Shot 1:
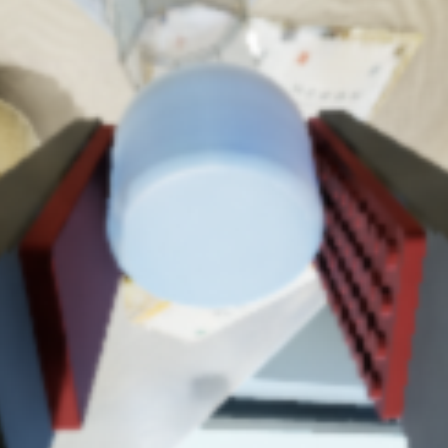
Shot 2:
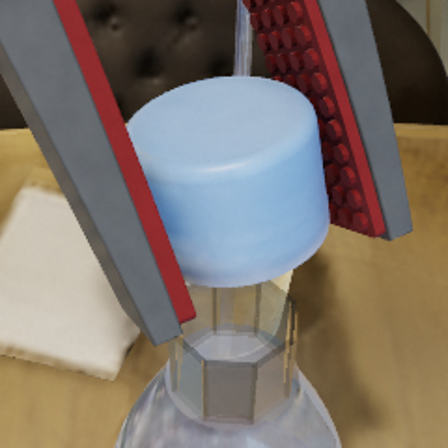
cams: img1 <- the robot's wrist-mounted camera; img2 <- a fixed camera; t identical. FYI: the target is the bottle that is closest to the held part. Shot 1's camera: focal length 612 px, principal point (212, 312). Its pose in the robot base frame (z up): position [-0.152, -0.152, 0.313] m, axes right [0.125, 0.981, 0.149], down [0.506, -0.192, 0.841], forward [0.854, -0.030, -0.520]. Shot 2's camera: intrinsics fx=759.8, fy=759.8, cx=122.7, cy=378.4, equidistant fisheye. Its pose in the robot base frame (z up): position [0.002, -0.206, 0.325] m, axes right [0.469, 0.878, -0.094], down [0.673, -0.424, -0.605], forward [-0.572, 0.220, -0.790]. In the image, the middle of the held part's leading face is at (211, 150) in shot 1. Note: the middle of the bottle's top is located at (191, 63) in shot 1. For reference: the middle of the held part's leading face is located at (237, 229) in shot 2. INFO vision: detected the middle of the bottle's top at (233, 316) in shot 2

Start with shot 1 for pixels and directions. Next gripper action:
Swing the held part's rear end 5 deg to the right and 9 deg away from the viewer, pivoting on its leading end. Then guide it straight on.
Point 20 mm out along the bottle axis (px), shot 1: (207, 138)
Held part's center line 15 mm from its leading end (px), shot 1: (214, 210)
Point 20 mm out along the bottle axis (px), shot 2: (235, 240)
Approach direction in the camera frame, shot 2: [0.09, 0.61, 0.79]
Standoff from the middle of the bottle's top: 23 mm
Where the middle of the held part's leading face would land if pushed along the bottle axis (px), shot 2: (235, 316)
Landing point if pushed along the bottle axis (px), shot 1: (193, 64)
